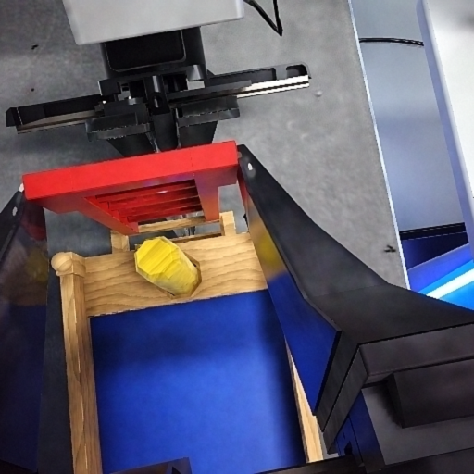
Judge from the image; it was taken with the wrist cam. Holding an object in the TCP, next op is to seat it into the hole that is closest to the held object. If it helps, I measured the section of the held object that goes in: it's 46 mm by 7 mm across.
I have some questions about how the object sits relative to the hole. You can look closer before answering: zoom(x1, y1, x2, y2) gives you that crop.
zoom(30, 100, 290, 360)
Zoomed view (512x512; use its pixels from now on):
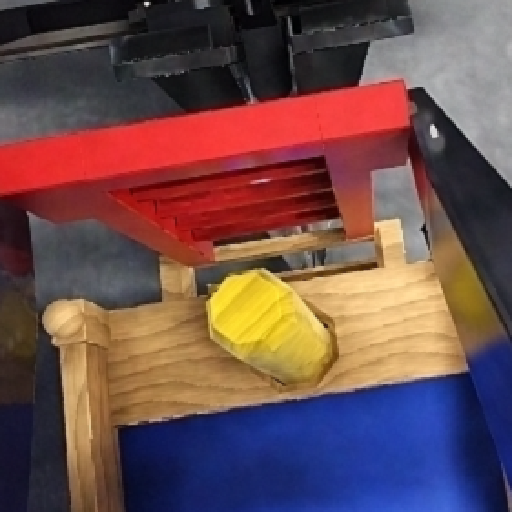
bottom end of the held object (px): [281, 240]
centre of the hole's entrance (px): [281, 263]
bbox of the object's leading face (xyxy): [192, 215, 369, 264]
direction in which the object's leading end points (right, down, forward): [-0.03, 0.11, 0.99]
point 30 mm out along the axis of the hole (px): [258, 233]
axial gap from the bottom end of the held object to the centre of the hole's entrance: 3.7 mm
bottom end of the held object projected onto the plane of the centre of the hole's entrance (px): [283, 243]

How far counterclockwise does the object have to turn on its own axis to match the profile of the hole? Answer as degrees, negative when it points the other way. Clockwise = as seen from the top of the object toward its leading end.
-1

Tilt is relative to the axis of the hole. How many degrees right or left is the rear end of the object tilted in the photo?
4° right.

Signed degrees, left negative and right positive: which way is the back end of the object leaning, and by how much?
+4°

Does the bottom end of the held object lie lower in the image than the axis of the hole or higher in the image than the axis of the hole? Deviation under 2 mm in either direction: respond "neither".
higher

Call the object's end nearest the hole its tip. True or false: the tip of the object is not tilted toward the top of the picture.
False
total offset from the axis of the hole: 5.1 mm
